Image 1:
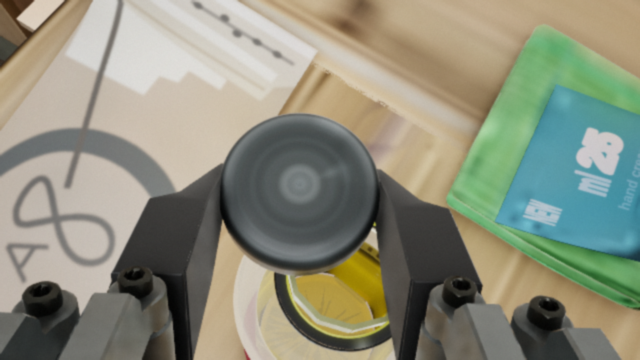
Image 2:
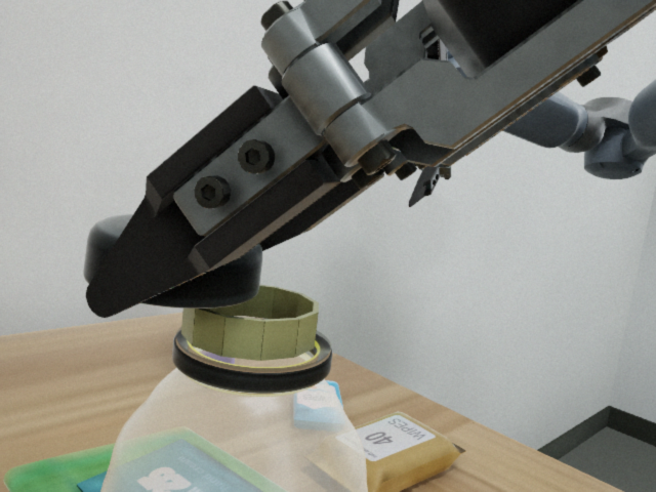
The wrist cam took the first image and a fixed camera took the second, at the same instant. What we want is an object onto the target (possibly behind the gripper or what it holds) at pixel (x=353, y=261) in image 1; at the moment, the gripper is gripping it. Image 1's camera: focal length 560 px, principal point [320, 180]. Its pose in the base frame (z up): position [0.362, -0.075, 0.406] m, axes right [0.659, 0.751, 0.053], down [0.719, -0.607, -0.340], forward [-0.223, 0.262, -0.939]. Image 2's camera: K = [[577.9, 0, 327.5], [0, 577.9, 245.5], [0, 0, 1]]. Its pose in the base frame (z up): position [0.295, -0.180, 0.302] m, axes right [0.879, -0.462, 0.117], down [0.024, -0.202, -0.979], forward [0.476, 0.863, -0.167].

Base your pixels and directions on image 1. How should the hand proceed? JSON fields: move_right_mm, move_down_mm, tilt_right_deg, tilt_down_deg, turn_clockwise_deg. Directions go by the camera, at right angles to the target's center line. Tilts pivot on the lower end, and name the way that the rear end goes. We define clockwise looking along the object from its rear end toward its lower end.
{"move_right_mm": 14.5, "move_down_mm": 15.5, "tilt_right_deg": 0, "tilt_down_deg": -3, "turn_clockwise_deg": 0}
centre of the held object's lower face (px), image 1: [299, 198]
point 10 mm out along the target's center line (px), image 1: [357, 253]
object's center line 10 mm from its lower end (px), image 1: [299, 187]
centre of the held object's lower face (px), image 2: [174, 281]
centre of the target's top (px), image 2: [253, 299]
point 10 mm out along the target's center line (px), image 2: [257, 262]
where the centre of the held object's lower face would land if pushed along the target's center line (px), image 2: [172, 302]
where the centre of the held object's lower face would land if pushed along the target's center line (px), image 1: [299, 204]
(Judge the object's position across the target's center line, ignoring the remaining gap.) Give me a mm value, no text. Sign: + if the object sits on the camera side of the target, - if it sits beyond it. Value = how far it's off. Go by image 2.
7
